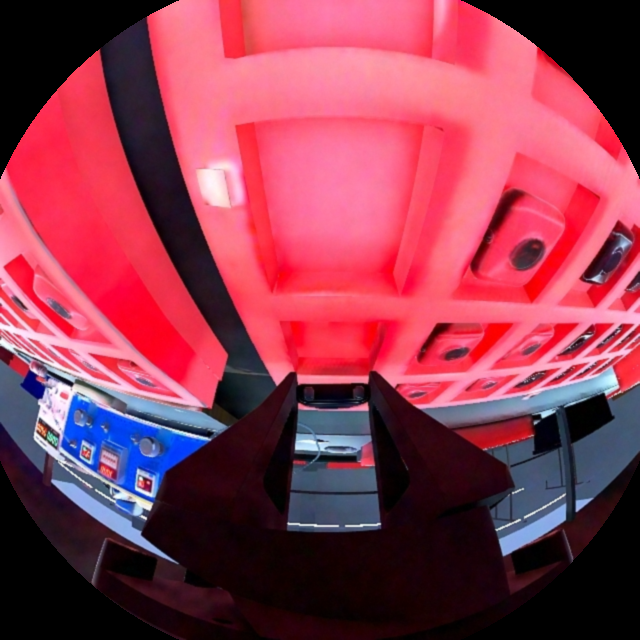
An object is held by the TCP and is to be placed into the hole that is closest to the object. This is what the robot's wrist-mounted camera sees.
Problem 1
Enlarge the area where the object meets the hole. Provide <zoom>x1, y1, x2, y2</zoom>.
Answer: <zoom>230, 280, 410, 460</zoom>
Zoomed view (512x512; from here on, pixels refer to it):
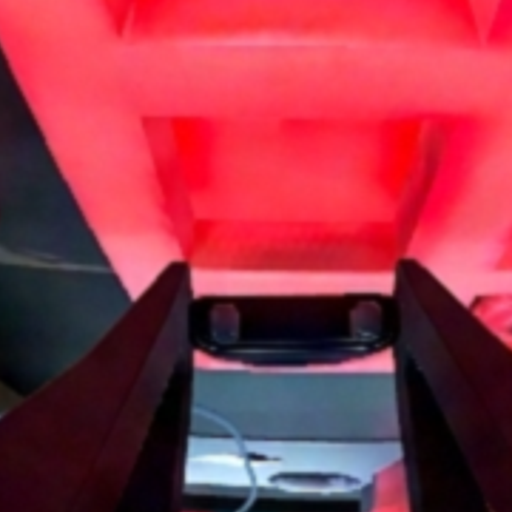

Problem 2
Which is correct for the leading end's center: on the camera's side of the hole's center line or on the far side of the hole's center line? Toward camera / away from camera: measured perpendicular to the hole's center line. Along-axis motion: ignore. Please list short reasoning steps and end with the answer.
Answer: Leading end at (291, 308), hole at (294, 209)
Gap along the axis ≈ 17.7 mm
Pushed straight in, it lands at (293, 221)
Its miss has a component of 11.1 px away from the camera
Scale that way ≈ 2.39 px/mm
Offset = 11.1 / 2.39 = 4.6 mm
Answer: far side

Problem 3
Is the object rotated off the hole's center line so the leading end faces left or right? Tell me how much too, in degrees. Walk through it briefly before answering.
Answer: Leading end at (291, 308)
10 mm back along its center line: (292, 362)
If it were straight, that would be at (290, 361)
The difference has a component of 2.0 px right
At about 5.69 px/mm, that's 2.0 / 5.69 = 0.4 mm
Its rear end leans asin(0.4 / 10) = 2° that way, so its leading end points left
Answer: 2° left

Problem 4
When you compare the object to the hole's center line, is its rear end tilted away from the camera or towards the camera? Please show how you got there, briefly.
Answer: Leading end at (291, 308)
10 mm back along its center line: (292, 362)
If it were straight, that would be at (290, 361)
The difference has a component of 3.2 px away from the camera
At about 1.41 px/mm, that's 3.2 / 1.41 = 2.3 mm
Its rear end leans asin(2.3 / 10) = 13° that way, so its leading end points towards the camera
Answer: away
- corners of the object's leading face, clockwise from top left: (181, 293), (407, 290), (371, 316), (207, 318)
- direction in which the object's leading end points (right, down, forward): [0.00, -0.92, 0.38]
